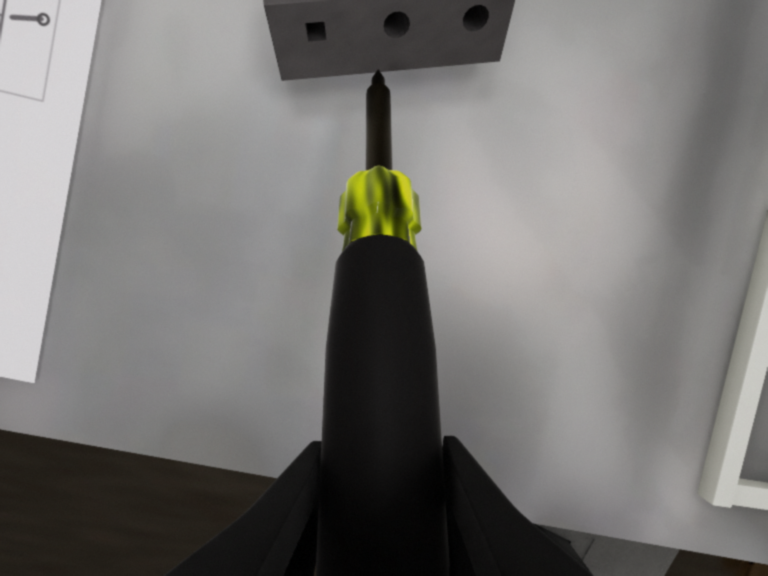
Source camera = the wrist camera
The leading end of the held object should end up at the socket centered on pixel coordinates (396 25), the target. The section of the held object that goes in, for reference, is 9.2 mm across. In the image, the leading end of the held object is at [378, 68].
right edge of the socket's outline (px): [409, 21]
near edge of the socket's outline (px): [394, 11]
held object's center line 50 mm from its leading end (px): [378, 162]
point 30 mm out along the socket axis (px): [408, 74]
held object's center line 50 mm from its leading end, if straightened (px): [396, 164]
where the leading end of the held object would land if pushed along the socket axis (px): [373, 43]
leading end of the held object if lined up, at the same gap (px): [402, 50]
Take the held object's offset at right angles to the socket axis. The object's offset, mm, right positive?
-11 mm
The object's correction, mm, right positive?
11 mm
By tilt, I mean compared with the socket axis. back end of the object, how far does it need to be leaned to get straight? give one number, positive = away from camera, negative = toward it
+3°
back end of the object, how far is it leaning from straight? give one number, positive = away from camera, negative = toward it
-3°
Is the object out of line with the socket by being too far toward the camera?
No
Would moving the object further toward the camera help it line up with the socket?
Yes
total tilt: 7 deg
